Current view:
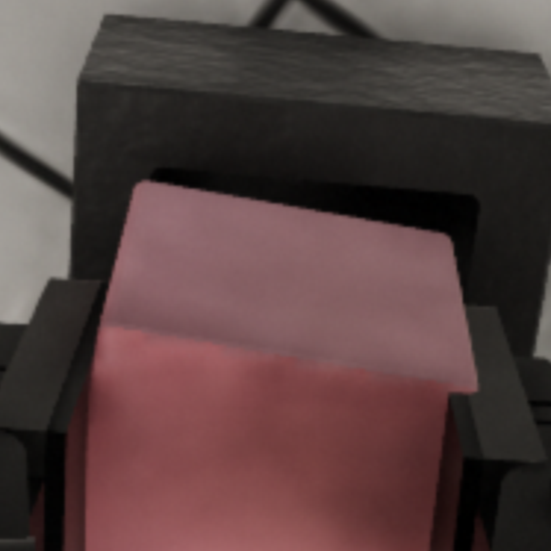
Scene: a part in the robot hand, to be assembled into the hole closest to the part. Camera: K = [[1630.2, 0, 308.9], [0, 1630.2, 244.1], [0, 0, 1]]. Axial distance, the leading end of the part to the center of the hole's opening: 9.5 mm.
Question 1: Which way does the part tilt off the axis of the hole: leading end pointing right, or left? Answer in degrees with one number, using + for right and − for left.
0
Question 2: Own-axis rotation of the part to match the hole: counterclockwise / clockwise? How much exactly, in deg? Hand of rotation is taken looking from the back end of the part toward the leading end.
Counterclockwise, 5°
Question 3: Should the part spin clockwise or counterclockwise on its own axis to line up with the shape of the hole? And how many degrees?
Counterclockwise, 5°
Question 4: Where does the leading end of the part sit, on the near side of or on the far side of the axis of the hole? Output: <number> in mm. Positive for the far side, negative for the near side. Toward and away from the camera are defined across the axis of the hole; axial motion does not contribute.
-3.0
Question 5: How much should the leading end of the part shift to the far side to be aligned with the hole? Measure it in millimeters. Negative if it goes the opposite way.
3.0
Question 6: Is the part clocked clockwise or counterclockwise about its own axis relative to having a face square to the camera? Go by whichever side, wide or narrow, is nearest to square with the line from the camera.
Clockwise
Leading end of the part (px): (268, 339)
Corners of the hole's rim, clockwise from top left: (150, 166), (481, 195), (440, 473), (133, 448)
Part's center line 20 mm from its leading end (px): (263, 439)
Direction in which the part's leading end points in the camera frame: [0.00, -0.42, 0.91]
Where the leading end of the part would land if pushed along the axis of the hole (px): (269, 301)
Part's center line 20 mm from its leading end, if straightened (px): (264, 434)
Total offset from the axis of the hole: 4.7 mm
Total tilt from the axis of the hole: 2°
